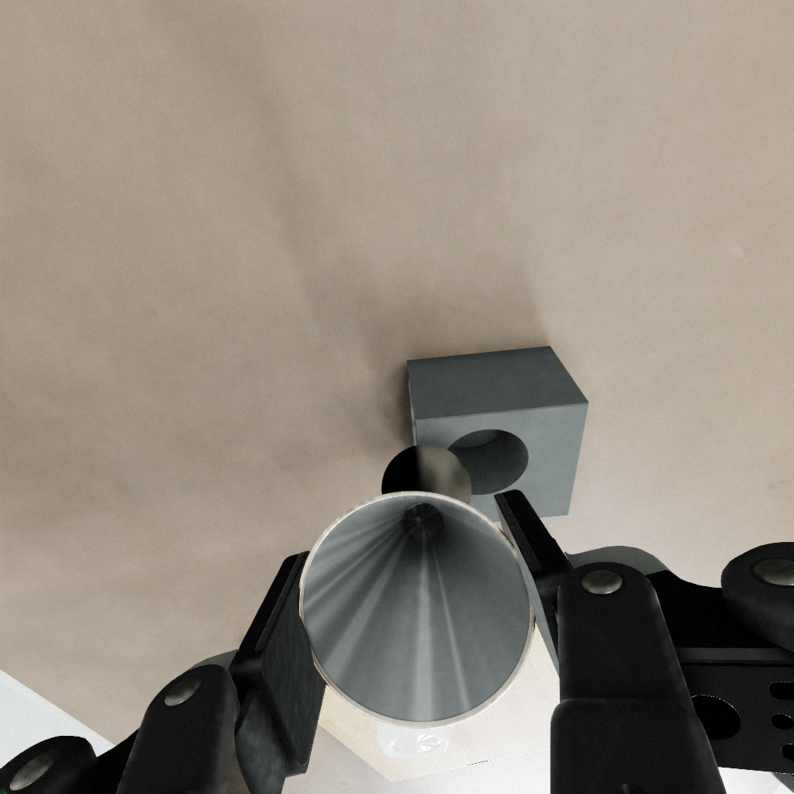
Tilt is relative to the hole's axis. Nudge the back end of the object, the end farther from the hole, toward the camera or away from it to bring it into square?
Away from it
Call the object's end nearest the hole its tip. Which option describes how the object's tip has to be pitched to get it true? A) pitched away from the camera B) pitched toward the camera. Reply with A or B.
B
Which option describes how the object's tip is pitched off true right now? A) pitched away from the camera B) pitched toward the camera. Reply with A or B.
A
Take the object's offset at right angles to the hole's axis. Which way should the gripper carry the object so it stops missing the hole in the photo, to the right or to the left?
It should carry it to the right.
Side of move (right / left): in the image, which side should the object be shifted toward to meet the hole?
Right
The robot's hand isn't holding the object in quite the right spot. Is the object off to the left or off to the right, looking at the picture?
It's off to the left.
